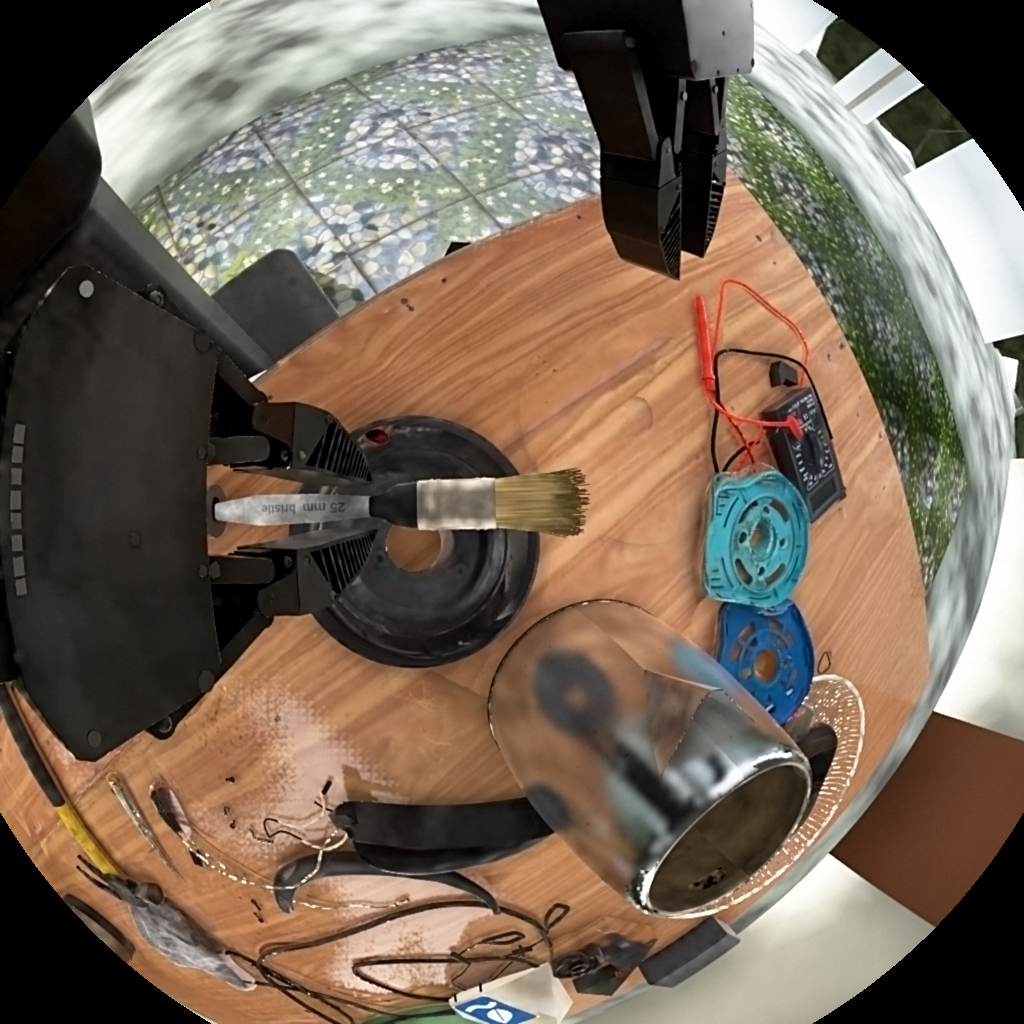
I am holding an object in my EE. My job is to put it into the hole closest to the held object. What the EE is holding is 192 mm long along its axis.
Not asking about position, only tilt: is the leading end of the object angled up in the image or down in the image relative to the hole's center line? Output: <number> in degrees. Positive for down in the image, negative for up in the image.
1
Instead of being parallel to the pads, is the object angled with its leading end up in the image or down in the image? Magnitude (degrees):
0°
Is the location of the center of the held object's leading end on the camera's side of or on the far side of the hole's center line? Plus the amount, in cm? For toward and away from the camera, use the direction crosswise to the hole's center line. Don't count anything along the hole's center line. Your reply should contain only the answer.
0.7 cm to the camera's side
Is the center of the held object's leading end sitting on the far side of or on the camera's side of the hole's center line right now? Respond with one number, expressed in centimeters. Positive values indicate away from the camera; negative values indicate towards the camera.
-0.7
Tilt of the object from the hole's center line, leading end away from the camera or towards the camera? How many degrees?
14° away
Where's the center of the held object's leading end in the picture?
(218, 511)
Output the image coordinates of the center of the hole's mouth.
(215, 511)
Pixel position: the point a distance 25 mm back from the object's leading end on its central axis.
(252, 510)
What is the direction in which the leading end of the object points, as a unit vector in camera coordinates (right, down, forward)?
[-1.00, 0.02, 0.03]
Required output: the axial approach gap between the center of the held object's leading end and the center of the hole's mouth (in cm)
0.6
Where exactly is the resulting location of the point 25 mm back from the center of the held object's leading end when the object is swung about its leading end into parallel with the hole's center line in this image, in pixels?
(257, 510)
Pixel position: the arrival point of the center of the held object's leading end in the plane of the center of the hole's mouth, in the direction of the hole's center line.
(210, 511)
